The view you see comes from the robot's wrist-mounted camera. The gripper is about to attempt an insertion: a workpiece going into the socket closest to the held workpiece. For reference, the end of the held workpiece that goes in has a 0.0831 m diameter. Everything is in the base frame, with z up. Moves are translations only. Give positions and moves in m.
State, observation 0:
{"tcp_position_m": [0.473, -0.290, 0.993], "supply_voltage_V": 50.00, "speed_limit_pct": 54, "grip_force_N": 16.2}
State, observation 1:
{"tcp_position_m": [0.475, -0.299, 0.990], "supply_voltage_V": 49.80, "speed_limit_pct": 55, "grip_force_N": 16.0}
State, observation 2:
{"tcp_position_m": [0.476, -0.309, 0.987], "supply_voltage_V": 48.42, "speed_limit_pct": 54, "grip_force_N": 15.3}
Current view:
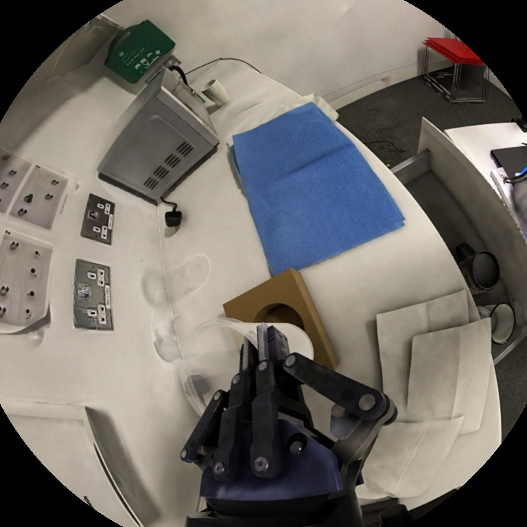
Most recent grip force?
15.3 N

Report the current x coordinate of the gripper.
0.476 m

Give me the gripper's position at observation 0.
[0.473, -0.290, 0.993]
